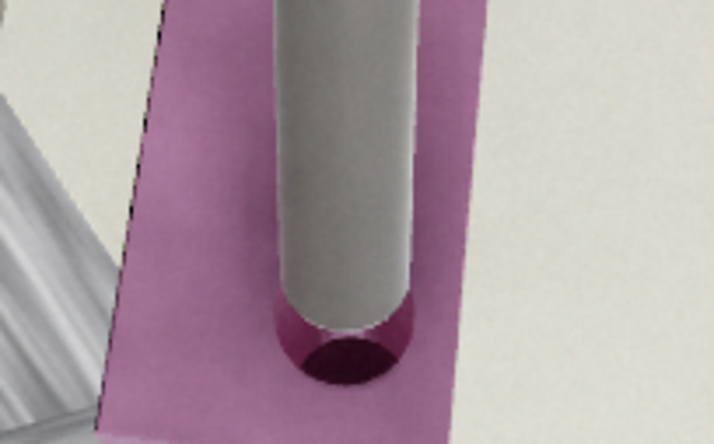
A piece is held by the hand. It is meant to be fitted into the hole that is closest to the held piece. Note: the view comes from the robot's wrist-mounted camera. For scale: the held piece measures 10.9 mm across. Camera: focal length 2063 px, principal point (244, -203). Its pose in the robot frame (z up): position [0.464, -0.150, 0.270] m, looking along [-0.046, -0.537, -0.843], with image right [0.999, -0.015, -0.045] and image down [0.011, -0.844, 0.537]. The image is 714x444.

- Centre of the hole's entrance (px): (344, 313)
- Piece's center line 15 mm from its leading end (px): (345, 169)
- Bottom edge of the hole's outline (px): (345, 386)
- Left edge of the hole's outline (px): (273, 314)
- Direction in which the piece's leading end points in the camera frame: [0.03, 0.80, 0.61]
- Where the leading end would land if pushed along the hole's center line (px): (346, 306)

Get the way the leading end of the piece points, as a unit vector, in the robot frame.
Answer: [0.01, -1.00, -0.08]

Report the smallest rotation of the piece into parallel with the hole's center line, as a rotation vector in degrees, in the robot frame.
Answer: [26, 0, 1]

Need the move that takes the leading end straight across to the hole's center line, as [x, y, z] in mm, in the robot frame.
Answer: [-0.2, -0.3, 0.6]

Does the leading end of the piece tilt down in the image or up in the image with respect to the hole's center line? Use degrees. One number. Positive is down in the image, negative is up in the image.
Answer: 26

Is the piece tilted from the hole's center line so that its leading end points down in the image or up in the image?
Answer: Down

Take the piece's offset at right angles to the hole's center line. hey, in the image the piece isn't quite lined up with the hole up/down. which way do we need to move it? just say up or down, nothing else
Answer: down
